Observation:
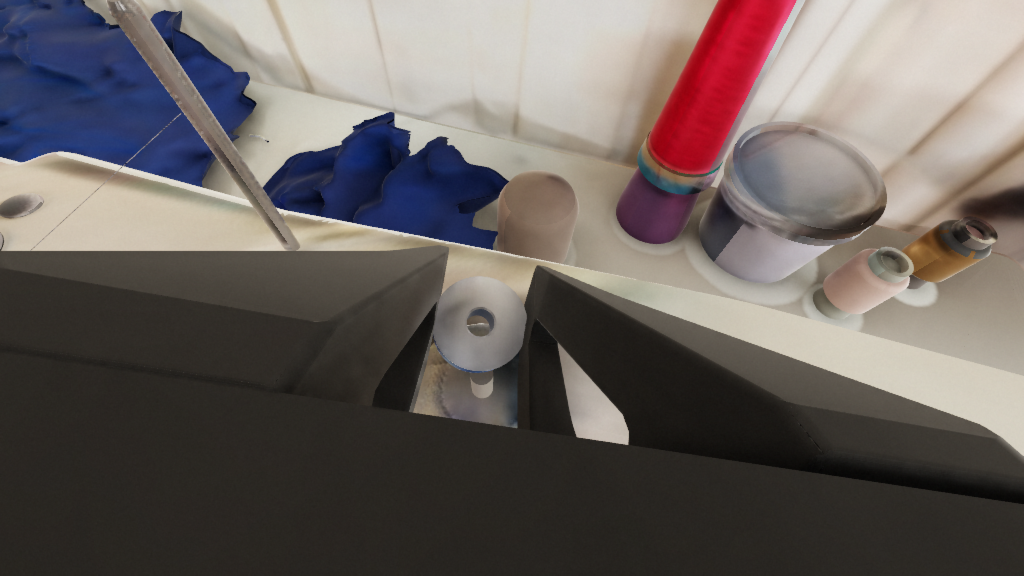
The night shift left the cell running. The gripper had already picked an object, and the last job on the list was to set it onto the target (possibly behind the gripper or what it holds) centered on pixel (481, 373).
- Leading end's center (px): (476, 328)
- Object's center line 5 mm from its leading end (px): (479, 325)
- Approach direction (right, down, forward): [-0.04, 0.48, 0.87]
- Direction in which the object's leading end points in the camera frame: [-0.17, 0.23, 0.96]
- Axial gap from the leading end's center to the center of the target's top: 5.7 mm
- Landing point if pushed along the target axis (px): (477, 337)
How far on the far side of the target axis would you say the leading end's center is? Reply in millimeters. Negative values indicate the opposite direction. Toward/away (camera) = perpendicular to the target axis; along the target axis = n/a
+9.4
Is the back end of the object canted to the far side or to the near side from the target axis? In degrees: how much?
Near side, 16°
